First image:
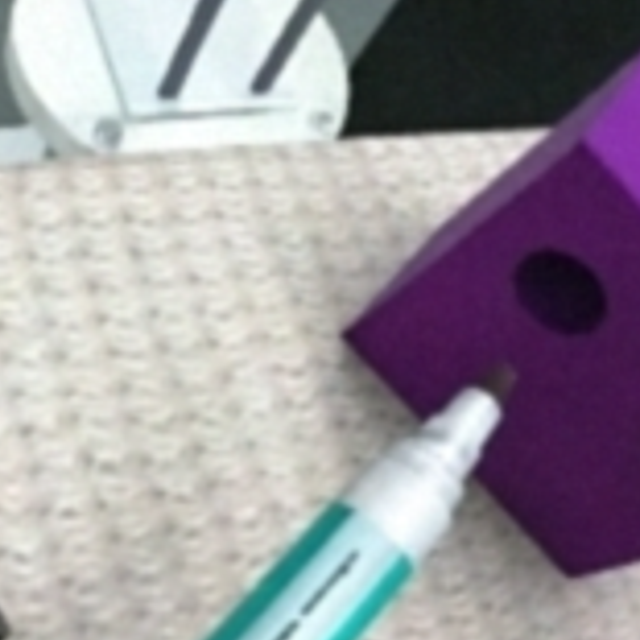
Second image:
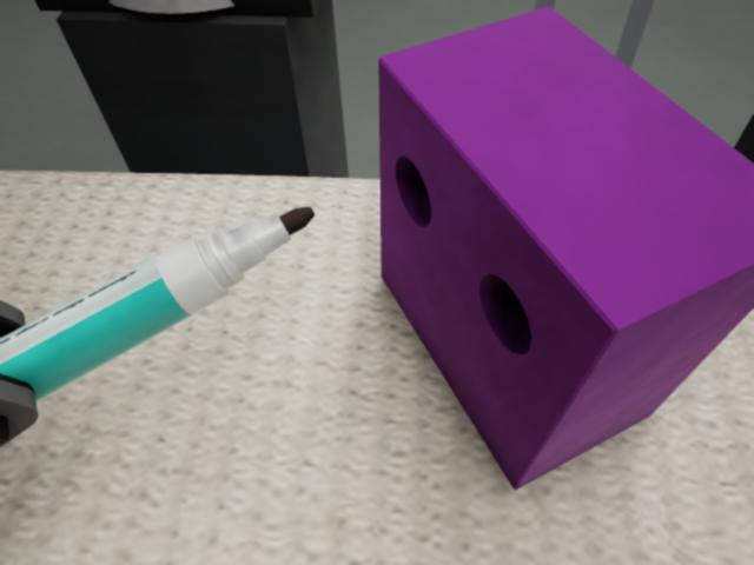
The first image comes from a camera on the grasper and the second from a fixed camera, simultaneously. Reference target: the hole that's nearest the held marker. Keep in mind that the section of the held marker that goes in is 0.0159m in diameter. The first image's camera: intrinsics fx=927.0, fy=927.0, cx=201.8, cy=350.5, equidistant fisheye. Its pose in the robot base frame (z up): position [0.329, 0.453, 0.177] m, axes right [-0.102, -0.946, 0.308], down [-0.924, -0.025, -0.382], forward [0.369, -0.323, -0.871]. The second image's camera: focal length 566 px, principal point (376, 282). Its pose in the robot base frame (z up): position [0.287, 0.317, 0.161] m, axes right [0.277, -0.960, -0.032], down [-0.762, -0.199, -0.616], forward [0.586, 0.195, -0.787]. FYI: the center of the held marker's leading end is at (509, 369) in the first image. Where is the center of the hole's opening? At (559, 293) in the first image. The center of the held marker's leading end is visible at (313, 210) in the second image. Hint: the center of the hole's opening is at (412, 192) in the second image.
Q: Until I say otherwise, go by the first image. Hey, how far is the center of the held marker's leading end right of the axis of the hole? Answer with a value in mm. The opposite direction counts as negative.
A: 0
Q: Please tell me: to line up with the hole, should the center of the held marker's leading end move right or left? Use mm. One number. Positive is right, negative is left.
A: 0
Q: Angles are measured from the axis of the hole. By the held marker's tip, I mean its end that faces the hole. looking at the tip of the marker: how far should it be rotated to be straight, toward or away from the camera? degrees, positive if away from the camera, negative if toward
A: +11.5°
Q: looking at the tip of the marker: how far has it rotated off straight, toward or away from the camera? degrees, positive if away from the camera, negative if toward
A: -11.5°
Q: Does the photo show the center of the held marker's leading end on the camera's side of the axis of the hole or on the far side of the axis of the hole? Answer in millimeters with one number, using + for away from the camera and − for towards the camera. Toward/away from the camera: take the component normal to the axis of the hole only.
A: -5
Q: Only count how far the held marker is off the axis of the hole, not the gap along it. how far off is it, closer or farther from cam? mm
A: closer, 5 mm
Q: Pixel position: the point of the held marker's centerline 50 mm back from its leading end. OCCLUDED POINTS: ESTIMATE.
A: (308, 610)
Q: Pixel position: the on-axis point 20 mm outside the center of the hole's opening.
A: (512, 361)
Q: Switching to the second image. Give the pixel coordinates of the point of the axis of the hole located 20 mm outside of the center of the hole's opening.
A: (340, 218)
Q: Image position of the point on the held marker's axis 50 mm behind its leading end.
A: (120, 314)
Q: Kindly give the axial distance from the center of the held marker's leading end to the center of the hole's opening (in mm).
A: 26 mm
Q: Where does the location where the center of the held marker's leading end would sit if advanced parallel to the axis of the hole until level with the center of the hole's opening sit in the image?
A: (410, 175)
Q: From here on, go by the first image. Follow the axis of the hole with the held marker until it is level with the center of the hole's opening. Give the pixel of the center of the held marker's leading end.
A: (572, 277)
